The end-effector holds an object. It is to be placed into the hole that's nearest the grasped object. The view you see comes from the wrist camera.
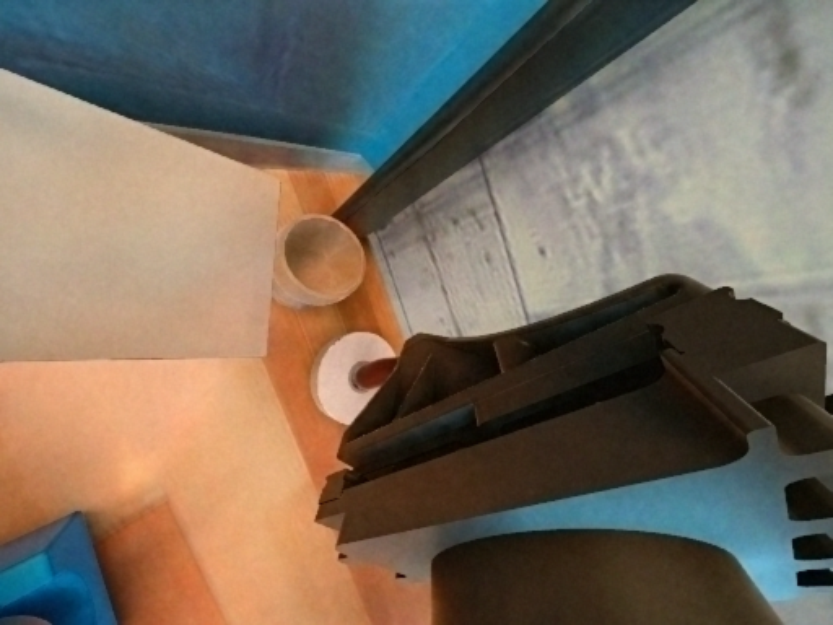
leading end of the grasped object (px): [363, 377]
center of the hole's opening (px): [363, 376]
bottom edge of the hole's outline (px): [360, 390]
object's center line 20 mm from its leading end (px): [380, 372]
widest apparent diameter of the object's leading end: 23 px
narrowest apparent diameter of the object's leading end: 19 px
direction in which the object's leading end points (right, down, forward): [-0.73, 0.34, 0.60]
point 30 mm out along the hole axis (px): [385, 379]
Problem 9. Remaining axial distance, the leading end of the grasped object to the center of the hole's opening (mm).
Unclear at this size: roughly 0 to 15 mm. A closer look would help.
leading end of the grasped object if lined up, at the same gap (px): [365, 377]
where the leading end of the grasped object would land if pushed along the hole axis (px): [360, 377]
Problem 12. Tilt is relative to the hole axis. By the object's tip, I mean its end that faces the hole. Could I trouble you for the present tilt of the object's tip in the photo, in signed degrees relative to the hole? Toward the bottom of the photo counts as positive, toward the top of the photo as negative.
+15°
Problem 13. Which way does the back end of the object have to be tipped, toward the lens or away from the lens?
Toward the lens
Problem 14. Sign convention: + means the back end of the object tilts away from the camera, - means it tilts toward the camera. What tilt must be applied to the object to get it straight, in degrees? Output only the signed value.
-6
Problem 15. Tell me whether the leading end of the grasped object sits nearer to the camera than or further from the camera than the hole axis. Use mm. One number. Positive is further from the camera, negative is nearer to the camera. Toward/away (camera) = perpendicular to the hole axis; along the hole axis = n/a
-2
